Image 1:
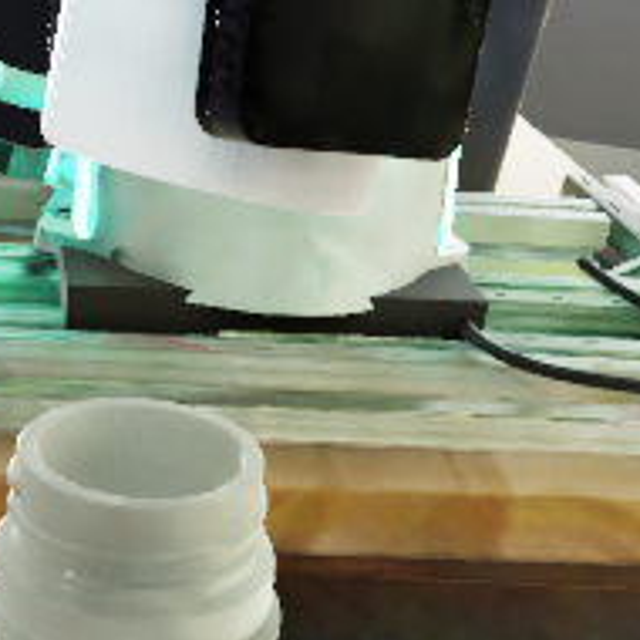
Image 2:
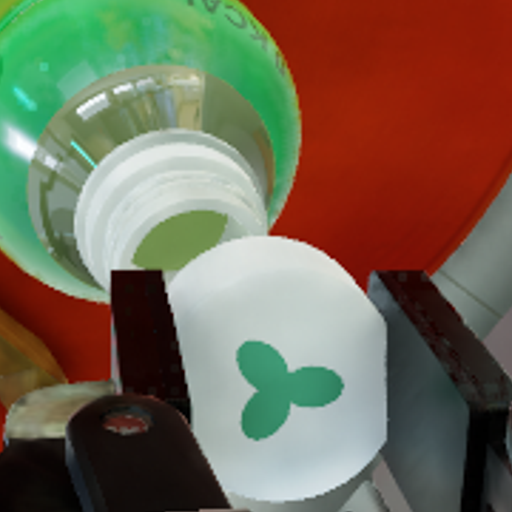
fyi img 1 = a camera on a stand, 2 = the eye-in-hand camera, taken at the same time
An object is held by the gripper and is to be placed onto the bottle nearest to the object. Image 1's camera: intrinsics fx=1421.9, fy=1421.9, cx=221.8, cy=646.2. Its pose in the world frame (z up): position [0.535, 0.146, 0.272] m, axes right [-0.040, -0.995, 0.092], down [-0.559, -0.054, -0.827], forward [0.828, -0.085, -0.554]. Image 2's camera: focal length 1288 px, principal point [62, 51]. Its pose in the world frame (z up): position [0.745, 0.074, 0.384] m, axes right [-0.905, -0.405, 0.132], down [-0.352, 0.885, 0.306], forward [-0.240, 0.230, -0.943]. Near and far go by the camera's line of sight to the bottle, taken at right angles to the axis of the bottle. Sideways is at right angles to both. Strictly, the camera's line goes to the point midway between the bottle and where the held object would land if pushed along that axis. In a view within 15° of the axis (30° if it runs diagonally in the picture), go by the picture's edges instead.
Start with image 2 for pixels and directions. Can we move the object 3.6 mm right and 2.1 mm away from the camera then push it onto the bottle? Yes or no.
No. That move goes the wrong way. Swing the object's back end 13 degrees away from the camera, pivoting on its leading end. Move the object 3.6 mm left and 2.1 mm away from the camera. Then push it straight on.
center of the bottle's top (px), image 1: [140, 448]
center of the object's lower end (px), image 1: [205, 177]
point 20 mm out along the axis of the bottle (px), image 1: [153, 255]
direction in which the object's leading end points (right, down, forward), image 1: [-0.22, 0.90, 0.37]
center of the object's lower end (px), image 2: [260, 343]
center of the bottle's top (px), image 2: [195, 272]
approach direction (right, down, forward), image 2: [-0.13, -0.31, 0.94]
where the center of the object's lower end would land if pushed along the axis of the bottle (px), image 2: [210, 251]
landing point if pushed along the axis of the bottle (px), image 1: [181, 454]
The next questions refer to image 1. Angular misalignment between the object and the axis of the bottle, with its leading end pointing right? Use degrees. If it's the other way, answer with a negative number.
-7
